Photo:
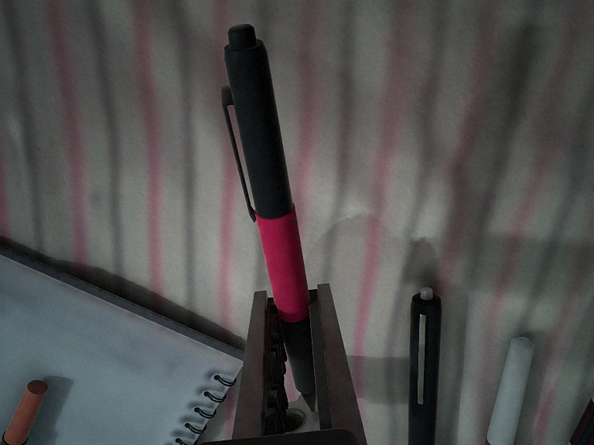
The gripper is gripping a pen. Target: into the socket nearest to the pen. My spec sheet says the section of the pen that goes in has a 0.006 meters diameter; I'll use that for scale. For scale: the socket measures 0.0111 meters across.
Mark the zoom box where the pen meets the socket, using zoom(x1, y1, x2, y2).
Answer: zoom(220, 295, 370, 445)
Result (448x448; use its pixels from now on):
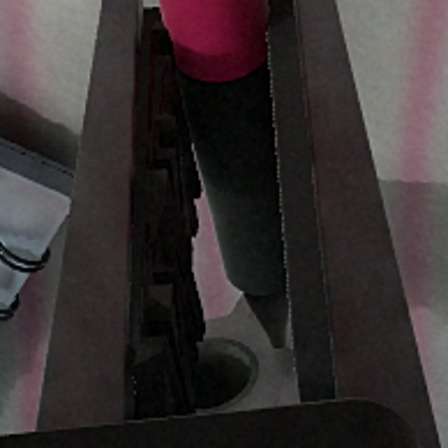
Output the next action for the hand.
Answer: Swing the pen's tail end 16° away from the viewer, pivoting on its leading end. Shift the pen 10 mm to the left and 2 mm toward the viewer. Then push it straight in.
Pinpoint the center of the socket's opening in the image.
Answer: x=206, y=375
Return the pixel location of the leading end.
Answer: x=278, y=341
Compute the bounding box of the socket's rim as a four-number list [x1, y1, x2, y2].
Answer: [162, 343, 251, 409]
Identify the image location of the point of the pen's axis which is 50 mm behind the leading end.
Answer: x=225, y=62
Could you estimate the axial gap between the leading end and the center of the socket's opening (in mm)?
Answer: 1 mm
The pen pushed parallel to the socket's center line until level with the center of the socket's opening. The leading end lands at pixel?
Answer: x=279, y=345
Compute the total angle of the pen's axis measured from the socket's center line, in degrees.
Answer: 16°
